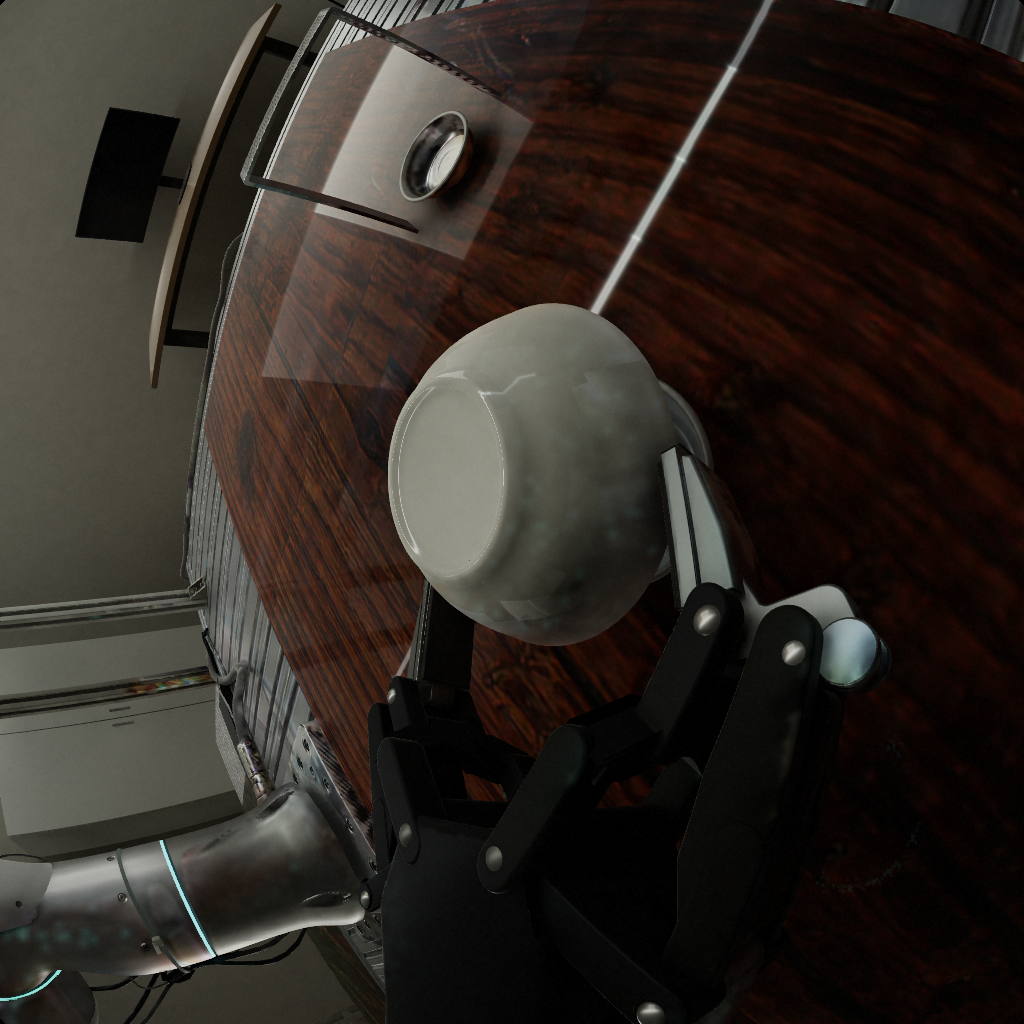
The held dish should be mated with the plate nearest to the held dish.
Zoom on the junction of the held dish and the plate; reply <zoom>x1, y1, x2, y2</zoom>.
<zoom>380, 250, 840, 710</zoom>
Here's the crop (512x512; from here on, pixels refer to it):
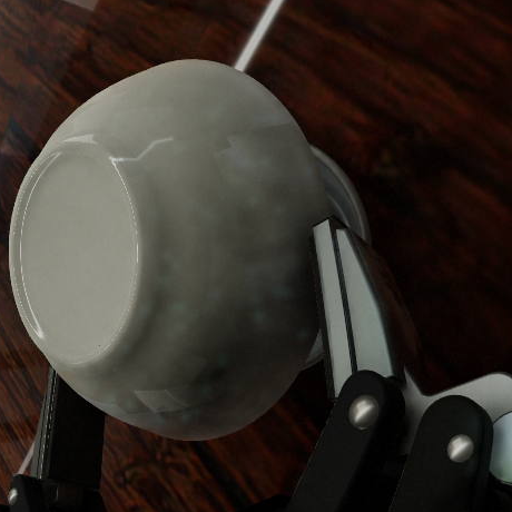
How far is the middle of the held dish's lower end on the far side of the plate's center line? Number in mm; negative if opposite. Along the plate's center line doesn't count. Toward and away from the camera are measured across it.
+5.3
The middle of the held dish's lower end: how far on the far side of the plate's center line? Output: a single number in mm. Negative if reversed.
+5.3
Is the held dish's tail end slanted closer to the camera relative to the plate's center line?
no
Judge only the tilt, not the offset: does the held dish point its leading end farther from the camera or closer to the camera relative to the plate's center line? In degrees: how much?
2° closer
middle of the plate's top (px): (254, 255)
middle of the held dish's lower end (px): (164, 251)
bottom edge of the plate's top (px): (251, 377)
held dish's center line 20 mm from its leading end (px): (106, 252)
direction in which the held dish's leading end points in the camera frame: [0.72, -0.06, 0.69]
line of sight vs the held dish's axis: 44°
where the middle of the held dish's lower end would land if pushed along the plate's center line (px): (240, 251)
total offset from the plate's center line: 5.4 mm
